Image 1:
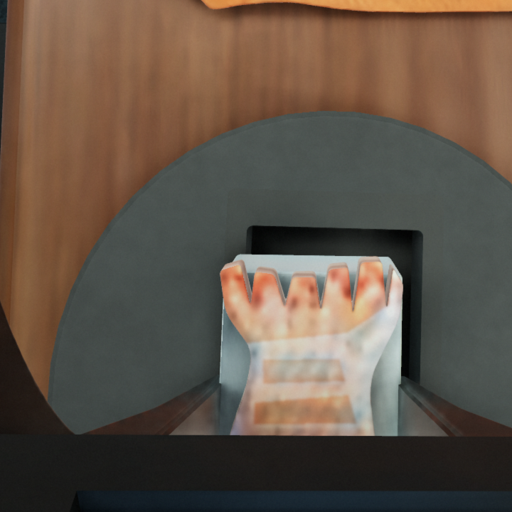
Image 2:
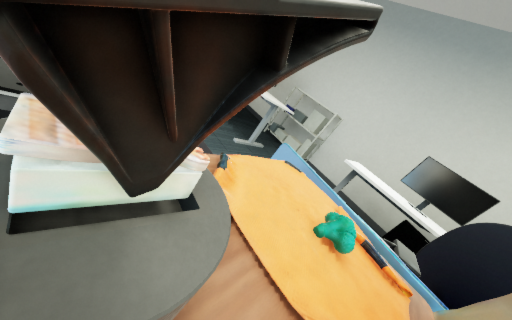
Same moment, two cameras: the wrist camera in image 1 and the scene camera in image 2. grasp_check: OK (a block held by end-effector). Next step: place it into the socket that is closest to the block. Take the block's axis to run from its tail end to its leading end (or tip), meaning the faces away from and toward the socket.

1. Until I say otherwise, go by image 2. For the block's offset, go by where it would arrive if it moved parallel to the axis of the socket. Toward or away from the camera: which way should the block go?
Toward the camera

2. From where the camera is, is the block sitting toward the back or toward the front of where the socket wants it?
back

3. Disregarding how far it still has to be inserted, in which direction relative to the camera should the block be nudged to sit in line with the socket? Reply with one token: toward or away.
toward

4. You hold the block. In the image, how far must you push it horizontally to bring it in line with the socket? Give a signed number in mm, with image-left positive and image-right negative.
-4.7 mm

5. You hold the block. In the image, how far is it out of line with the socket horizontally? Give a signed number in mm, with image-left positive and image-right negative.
+4.7 mm

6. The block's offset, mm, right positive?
-4.7 mm
